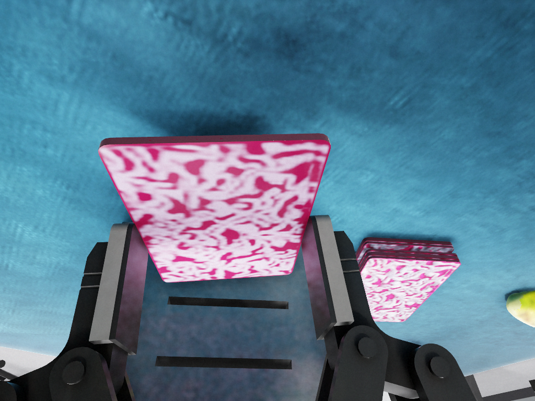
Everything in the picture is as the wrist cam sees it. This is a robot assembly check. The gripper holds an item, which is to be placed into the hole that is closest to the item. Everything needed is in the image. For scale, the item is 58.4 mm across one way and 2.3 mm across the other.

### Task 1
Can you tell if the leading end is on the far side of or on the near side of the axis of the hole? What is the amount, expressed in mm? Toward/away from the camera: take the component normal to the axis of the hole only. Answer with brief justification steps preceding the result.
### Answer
Leading end at [228, 276], hole at [229, 302]
Gap along the axis ≈ 21.3 mm
Pushed straight in, it lands at [227, 297]
Its miss has a component of 5.3 px to the far side
Scale that way ≈ 1.86 px/mm
Offset = 5.3 / 1.86 = 2.8 mm
Answer: Far side, 2.8 mm
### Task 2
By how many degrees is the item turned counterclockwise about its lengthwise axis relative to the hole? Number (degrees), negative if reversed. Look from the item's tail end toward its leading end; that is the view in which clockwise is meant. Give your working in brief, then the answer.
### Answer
Across its leading end, its midline runs from [165, 280] to [289, 272]
Matched to the hole, that would run from [166, 274] to [290, 277]
So it's rolled about 5° counterclockwise
Answer: 5
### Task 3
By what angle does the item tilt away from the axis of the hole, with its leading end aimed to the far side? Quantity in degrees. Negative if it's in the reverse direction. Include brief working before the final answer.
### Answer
Leading end at [228, 276]
50 mm back along its center line: [224, 219]
If it were straight, that would be at [232, 204]
The difference has a component of 14.5 px to the near side
At about 2.19 px/mm, that's 14.5 / 2.19 = 6.6 mm
Its tail end leans asin(6.6 / 50) = 8° that way, so its leading end points to the far side
Answer: 8
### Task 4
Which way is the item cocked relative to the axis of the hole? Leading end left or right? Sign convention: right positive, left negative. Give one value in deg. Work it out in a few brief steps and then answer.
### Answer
Leading end at [228, 276]
50 mm back along its center line: [224, 219]
If it were straight, that would be at [232, 204]
The difference has a component of 7.3 px left
At about 2.89 px/mm, that's 7.3 / 2.89 = 2.5 mm
Its tail end leans asin(2.5 / 50) = 3° that way, so its leading end points right
Answer: 3
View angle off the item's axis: 22°
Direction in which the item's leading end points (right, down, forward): [-0.06, 0.57, 0.82]
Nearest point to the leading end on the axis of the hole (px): [230, 281]
